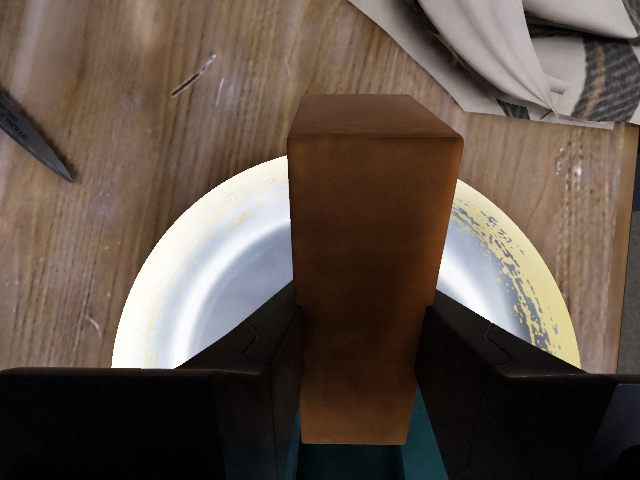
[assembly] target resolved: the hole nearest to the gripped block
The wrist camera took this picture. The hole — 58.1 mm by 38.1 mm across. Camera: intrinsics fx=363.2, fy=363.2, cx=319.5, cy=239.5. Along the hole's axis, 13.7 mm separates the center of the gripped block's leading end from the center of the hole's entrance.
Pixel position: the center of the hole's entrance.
(346, 412)
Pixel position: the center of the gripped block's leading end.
(349, 377)
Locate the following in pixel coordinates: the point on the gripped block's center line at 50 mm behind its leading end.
(354, 271)
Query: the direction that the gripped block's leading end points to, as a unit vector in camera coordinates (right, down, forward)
[0.00, 0.86, 0.50]
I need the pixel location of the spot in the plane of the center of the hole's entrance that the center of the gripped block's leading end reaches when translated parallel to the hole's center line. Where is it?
(347, 400)
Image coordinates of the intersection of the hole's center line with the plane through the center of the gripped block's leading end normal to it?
(348, 389)
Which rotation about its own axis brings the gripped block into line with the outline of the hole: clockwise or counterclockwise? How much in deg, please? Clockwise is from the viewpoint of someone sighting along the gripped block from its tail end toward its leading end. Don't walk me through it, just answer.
Clockwise, 1°
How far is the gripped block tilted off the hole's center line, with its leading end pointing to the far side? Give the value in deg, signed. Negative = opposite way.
0
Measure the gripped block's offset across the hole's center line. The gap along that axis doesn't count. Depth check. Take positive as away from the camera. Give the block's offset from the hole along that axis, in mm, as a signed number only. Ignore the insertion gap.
+5.3
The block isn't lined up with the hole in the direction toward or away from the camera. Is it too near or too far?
Too far
